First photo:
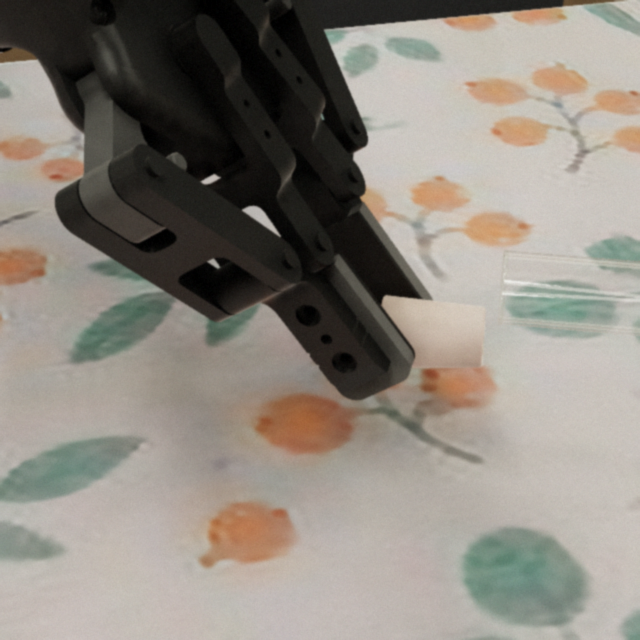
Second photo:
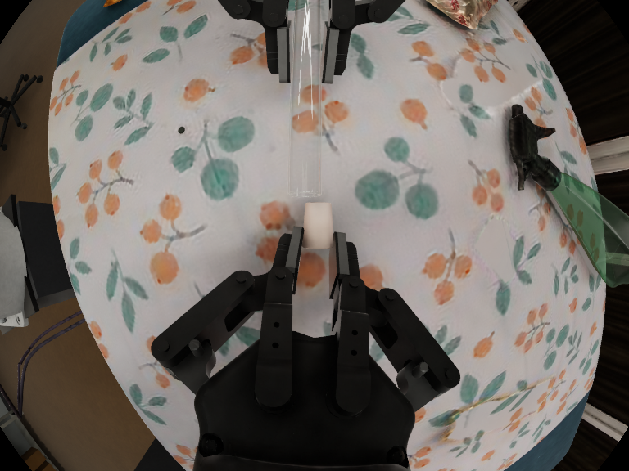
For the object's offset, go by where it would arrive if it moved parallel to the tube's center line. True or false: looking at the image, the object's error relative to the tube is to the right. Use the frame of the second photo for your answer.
True

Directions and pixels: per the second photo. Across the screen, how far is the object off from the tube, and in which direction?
8 mm to the right

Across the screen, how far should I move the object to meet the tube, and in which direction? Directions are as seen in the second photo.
8 mm to the left

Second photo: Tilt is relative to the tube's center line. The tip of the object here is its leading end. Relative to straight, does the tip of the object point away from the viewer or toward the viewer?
toward

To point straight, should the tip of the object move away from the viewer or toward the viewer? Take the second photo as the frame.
away

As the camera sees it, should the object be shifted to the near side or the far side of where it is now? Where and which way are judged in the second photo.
the near side

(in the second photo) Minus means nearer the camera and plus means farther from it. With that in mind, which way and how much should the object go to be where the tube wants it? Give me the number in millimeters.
-11 mm
